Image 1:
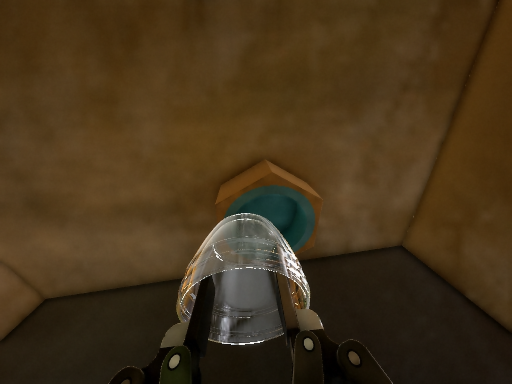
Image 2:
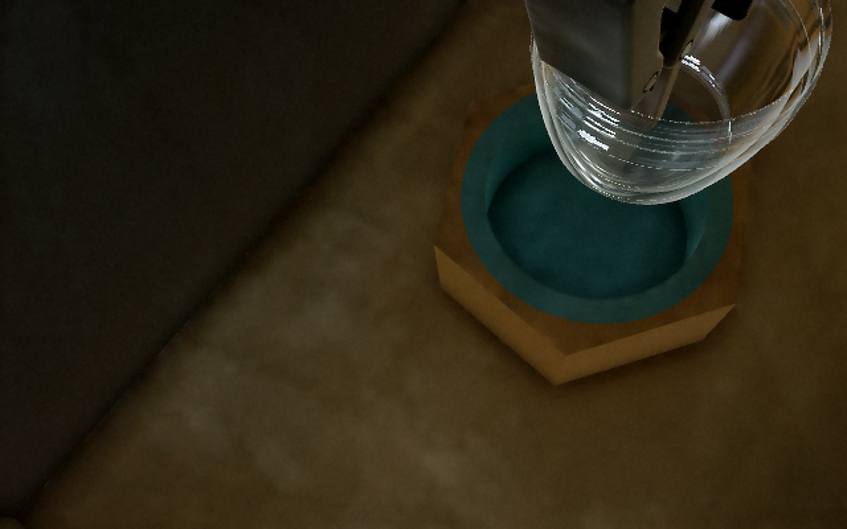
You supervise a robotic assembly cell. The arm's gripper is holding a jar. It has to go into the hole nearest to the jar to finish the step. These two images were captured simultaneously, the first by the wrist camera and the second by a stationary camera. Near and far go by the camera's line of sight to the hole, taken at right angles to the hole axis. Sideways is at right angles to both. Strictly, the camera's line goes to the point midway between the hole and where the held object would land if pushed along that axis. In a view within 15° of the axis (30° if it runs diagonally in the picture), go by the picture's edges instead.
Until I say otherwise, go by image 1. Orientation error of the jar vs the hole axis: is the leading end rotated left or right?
Right
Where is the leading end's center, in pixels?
(245, 239)
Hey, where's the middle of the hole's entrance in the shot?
(269, 228)
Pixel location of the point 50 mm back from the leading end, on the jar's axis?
(244, 288)
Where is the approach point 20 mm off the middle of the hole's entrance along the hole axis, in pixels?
(273, 241)
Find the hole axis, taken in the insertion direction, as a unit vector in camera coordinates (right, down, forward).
[-0.08, -0.43, 0.90]
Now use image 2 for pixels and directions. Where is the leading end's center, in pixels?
(638, 127)
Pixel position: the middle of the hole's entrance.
(594, 195)
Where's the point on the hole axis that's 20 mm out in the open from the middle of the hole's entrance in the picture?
(602, 169)
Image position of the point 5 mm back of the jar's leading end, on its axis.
(641, 119)
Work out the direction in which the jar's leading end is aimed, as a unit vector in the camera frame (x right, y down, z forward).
[0.05, 0.38, 0.92]
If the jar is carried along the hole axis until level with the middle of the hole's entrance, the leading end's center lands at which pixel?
(633, 144)
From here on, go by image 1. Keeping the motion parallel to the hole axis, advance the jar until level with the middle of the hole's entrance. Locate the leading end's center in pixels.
(245, 231)
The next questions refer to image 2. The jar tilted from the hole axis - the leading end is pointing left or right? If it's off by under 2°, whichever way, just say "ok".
ok
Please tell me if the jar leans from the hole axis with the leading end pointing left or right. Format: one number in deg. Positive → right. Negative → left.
-1
